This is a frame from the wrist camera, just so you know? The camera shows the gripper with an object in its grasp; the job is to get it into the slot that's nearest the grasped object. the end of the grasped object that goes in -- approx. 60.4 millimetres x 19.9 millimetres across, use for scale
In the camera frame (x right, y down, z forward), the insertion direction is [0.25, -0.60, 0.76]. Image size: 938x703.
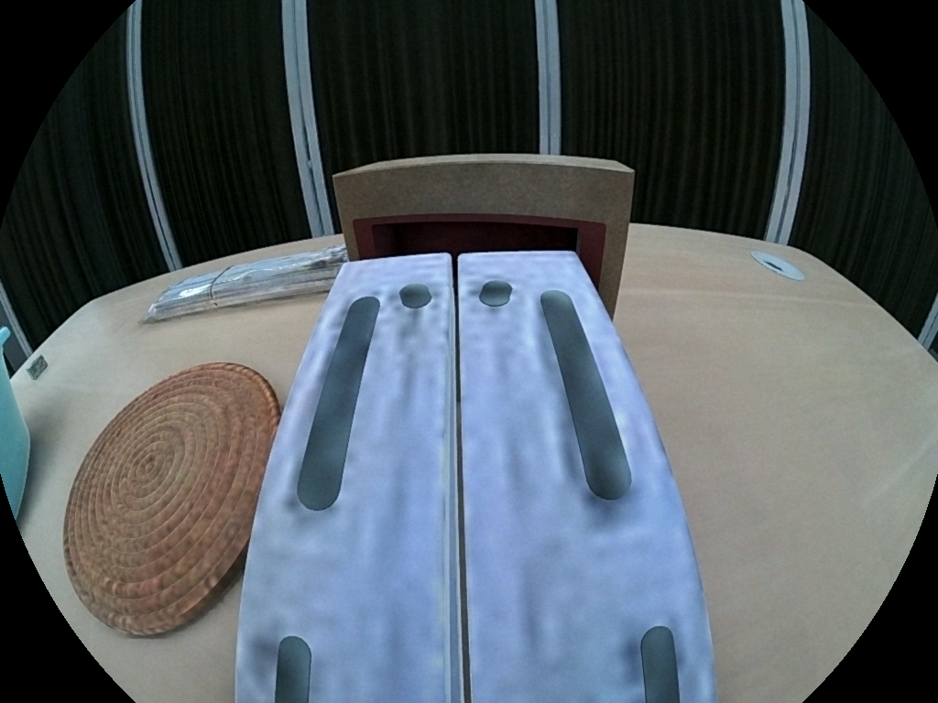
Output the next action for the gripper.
Swing the object's rear end 16.0° left and 8.5° toward the top of the picture, pivoting on its leading end. Turn it 2.6° counterclockwise, as seen from its rear end. Shift the object 3.1 mm toward the top of the picture. Then slide it straight in.
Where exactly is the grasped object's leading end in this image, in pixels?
[460, 282]
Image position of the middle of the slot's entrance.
[469, 257]
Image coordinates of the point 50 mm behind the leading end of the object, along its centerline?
[466, 459]
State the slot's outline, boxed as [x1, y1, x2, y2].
[370, 223, 581, 298]
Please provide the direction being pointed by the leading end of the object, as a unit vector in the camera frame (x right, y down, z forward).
[-0.03, -0.72, 0.69]
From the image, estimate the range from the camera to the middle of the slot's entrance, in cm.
9.9 cm
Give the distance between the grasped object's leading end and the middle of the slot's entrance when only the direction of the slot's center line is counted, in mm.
11.2 mm
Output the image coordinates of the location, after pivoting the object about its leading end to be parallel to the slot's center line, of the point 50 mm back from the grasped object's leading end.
[375, 425]
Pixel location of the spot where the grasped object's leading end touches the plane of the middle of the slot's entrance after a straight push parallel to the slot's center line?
[471, 266]
